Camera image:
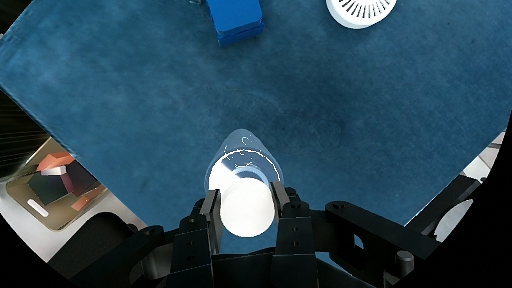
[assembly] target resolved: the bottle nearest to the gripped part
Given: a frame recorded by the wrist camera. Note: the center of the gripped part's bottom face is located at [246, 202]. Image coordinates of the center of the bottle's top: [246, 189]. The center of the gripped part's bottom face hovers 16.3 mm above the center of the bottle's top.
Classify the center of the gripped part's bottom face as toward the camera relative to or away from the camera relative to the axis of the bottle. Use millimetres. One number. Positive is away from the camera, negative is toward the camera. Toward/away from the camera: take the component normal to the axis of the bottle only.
3

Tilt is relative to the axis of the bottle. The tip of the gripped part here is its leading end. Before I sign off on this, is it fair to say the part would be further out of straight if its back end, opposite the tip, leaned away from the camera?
Yes

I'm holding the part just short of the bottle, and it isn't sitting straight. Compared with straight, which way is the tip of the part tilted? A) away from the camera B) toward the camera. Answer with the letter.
B
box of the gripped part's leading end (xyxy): [220, 177, 272, 225]
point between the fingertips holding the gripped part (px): [246, 204]
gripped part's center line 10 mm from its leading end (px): [247, 209]
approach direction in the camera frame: [-0.05, -0.11, 0.99]
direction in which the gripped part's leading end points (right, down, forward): [-0.06, -0.23, 0.97]
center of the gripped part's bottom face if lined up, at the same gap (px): [246, 196]
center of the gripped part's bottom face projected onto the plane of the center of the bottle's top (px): [246, 194]
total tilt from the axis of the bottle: 7 degrees
